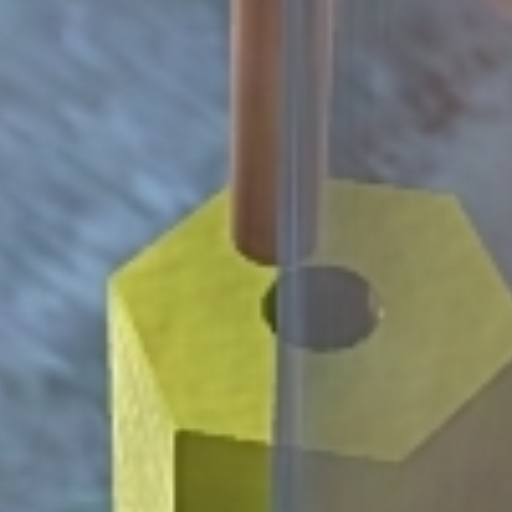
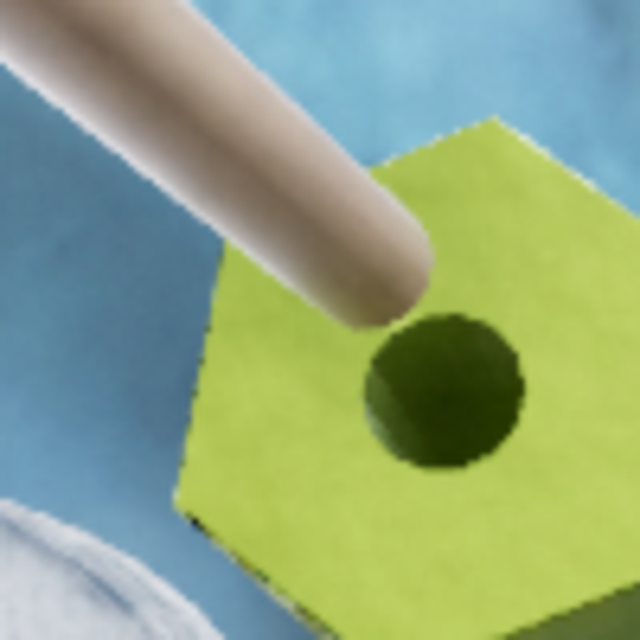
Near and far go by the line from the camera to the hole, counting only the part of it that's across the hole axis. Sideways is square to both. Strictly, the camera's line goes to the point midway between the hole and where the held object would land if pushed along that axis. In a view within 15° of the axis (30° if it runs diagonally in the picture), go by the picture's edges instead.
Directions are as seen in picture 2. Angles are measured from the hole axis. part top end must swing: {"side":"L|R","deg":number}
{"side":"R","deg":9}
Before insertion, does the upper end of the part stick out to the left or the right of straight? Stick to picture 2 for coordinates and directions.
left
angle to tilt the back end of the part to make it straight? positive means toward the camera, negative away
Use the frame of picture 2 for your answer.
+5°
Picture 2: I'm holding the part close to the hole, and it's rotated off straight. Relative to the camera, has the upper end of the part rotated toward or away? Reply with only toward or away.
away
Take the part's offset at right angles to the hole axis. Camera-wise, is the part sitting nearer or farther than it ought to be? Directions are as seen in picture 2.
farther
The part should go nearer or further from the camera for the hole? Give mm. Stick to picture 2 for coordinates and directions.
Nearer, 4.2 mm.
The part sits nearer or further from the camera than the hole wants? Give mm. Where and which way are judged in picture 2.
Further, 4.2 mm.
